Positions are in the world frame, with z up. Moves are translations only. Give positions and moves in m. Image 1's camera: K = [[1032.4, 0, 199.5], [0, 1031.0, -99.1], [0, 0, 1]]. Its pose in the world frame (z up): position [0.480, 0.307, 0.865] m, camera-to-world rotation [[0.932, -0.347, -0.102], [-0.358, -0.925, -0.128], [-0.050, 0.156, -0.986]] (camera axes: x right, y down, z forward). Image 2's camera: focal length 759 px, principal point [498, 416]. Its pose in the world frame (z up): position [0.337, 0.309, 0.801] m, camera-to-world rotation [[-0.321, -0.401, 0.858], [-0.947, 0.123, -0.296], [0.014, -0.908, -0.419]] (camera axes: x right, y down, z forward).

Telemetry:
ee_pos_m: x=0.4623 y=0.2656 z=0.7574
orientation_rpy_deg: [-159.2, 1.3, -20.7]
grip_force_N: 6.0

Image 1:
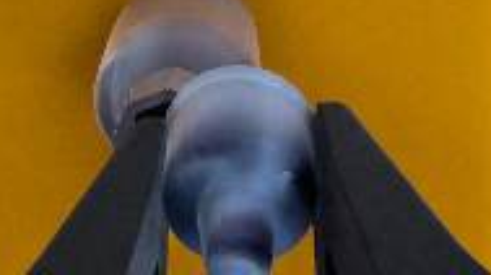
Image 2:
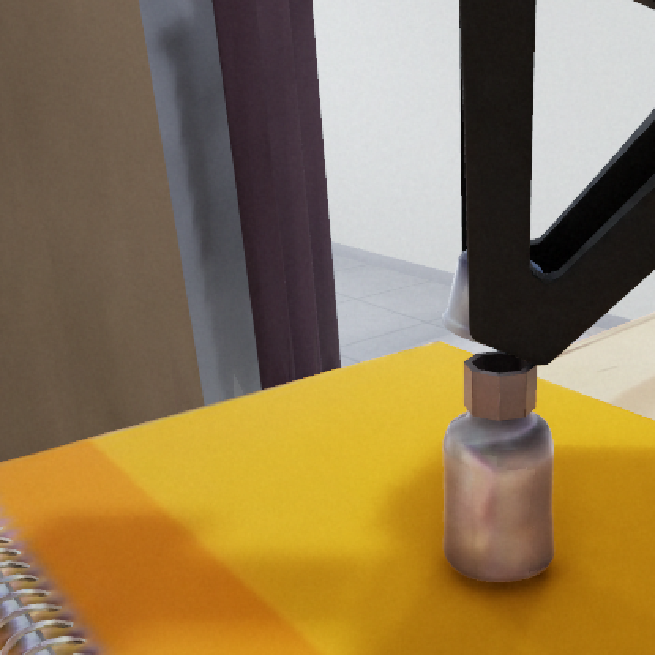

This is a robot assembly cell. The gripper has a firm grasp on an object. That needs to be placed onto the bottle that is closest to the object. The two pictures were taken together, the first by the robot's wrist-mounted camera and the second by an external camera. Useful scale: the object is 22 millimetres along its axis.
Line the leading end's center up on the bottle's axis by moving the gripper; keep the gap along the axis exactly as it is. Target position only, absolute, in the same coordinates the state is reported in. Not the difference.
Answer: x=0.4536 y=0.2661 z=0.7574
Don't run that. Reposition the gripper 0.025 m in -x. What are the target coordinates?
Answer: x=0.4373 y=0.2656 z=0.7574
